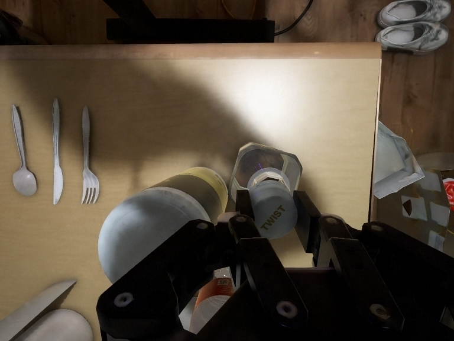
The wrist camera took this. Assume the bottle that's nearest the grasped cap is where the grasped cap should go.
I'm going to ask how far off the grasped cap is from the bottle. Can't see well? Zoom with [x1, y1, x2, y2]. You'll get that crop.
[230, 150, 330, 250]
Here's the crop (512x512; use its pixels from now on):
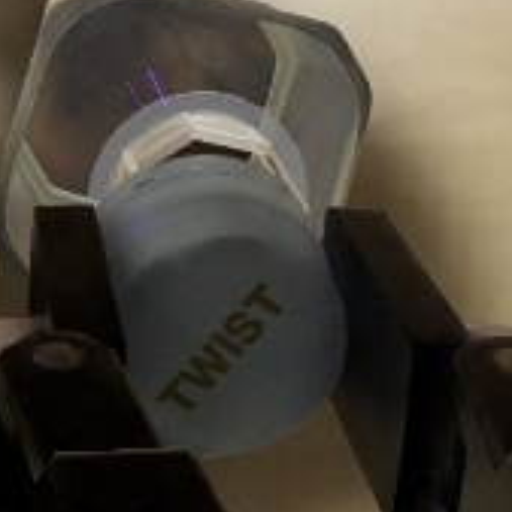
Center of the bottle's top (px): [209, 225]
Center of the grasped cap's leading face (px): [193, 266]
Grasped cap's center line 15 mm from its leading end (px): [213, 322]
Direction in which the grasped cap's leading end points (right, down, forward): [-0.02, -0.33, 0.94]
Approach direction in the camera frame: [0.07, -0.11, 0.99]
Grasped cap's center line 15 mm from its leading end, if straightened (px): [203, 295]
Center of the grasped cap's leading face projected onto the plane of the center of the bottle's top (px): [189, 256]
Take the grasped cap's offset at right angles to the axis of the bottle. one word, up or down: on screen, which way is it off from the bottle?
down
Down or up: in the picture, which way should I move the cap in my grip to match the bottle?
up
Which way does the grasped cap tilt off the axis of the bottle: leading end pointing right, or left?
Left
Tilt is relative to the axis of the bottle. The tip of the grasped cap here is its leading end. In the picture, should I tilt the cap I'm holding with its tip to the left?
No
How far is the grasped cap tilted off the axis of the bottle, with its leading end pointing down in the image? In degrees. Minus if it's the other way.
-13
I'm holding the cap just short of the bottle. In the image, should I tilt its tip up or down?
Down
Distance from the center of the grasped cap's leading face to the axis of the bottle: 5 mm
